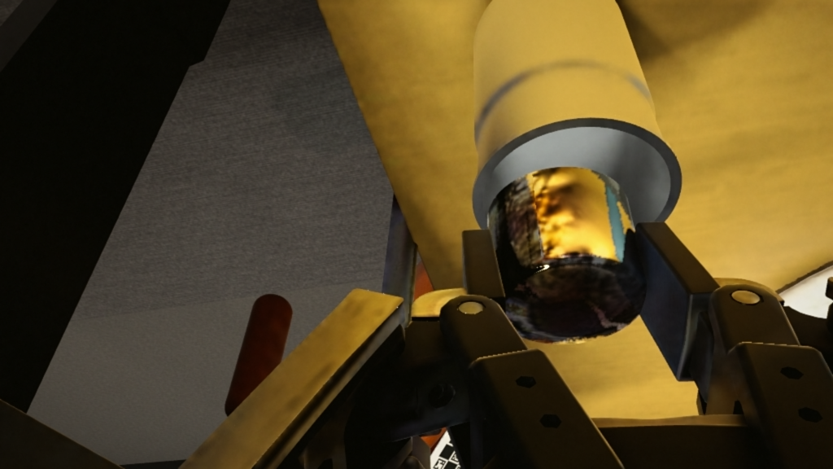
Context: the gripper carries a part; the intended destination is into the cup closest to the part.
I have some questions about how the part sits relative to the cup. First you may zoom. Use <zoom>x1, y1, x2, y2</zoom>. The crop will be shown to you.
<zoom>330, 10, 700, 380</zoom>
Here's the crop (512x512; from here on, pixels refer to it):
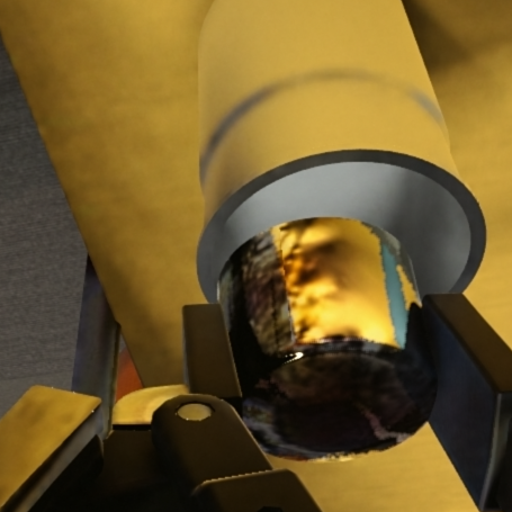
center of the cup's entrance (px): (337, 258)
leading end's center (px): (313, 282)
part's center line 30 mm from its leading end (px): (330, 409)
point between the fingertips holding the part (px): (319, 346)
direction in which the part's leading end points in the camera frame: [0.04, -0.76, 0.65]
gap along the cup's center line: 9.4 mm
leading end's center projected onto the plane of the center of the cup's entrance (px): (308, 248)

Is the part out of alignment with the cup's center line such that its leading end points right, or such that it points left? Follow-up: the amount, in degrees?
right, 1°

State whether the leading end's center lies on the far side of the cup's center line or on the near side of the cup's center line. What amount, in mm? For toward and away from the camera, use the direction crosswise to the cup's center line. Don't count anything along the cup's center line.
near side, 4.0 mm

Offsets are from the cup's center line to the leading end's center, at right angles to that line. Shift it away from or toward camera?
Away

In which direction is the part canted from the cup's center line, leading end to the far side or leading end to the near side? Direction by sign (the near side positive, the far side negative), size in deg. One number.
1

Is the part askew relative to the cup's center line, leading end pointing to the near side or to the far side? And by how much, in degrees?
near side, 1°
